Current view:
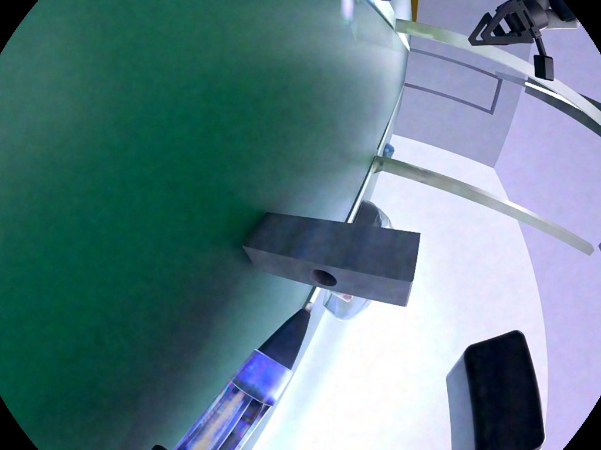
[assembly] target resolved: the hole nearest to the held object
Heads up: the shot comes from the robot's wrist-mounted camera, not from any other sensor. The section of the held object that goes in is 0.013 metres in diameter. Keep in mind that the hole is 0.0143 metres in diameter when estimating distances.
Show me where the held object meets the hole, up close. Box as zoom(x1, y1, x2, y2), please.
zoom(220, 250, 370, 400)
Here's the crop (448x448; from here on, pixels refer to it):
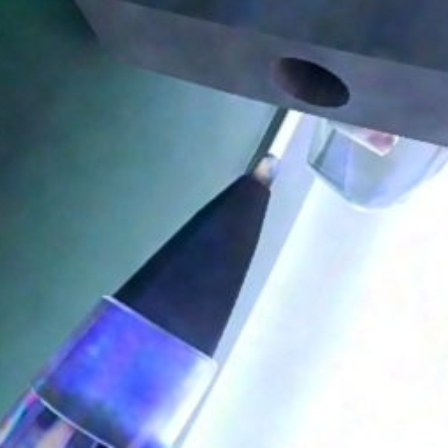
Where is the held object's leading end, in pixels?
x=273, y=157
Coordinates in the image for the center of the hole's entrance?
x=309, y=83
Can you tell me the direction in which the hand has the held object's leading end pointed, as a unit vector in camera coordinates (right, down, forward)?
[0.51, -0.68, 0.52]
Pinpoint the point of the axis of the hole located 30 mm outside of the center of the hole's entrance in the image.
x=232, y=243
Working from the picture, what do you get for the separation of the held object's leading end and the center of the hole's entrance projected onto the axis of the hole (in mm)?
13.6 mm
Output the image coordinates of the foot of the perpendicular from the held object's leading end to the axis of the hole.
x=276, y=152
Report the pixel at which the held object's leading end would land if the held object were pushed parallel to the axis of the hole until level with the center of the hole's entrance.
x=305, y=89
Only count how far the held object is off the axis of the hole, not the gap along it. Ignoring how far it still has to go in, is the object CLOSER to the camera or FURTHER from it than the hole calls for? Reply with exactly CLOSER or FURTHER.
FURTHER
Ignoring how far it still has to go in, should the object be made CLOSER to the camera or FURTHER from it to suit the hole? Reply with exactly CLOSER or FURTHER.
CLOSER
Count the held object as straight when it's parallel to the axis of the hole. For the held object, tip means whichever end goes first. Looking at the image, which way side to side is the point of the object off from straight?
Right
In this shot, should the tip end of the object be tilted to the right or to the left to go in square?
It should be tilted to the left.
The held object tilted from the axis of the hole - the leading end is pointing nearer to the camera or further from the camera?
nearer
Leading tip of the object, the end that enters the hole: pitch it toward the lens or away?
Away
